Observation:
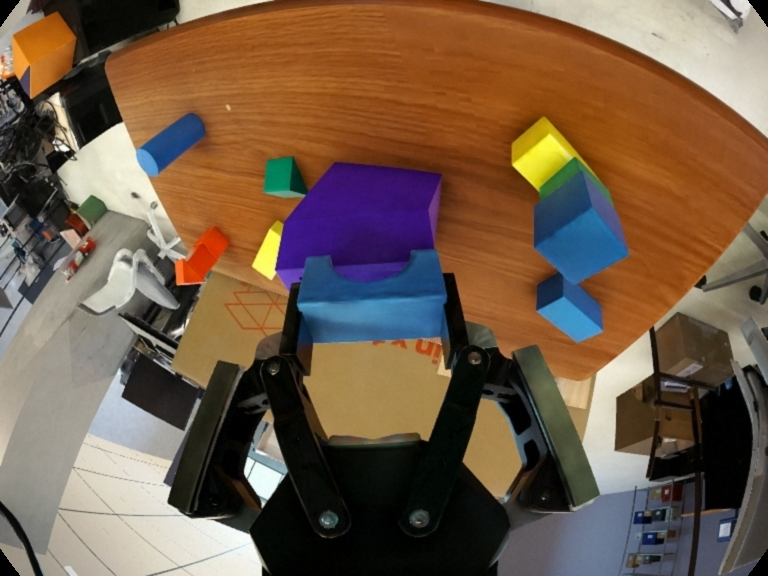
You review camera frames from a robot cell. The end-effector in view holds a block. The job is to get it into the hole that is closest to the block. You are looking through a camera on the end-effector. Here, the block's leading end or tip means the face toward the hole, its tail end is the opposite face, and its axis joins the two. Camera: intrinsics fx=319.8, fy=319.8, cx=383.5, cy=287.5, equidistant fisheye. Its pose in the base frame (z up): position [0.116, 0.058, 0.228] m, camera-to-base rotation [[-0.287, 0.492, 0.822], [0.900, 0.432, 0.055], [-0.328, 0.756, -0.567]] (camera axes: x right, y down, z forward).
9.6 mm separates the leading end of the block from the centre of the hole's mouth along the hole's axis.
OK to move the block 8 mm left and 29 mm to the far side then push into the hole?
No. Tilt the block's tail end 13° to the far side, pivoting on its leading end. Then make that move, and guide it straight in.
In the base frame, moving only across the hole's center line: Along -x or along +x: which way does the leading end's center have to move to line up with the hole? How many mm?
30 mm +x
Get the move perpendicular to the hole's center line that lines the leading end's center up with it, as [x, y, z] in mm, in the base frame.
[30.1, -1.2, 0.5]
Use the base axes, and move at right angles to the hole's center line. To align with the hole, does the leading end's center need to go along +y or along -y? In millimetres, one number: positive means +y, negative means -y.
-1
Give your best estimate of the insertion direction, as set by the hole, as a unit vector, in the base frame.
[0.00, -0.37, -0.93]
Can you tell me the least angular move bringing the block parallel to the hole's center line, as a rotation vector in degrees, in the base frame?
[-4, 11, -5]
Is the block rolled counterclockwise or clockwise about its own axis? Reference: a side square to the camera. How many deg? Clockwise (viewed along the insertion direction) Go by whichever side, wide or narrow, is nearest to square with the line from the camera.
5° counterclockwise
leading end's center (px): (373,274)
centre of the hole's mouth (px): (357,287)
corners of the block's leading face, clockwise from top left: (306,256), (437,248), (434,291), (318,297)
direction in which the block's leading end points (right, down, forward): [-0.02, -0.73, 0.68]
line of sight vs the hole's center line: 60°
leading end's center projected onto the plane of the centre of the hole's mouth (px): (373,258)
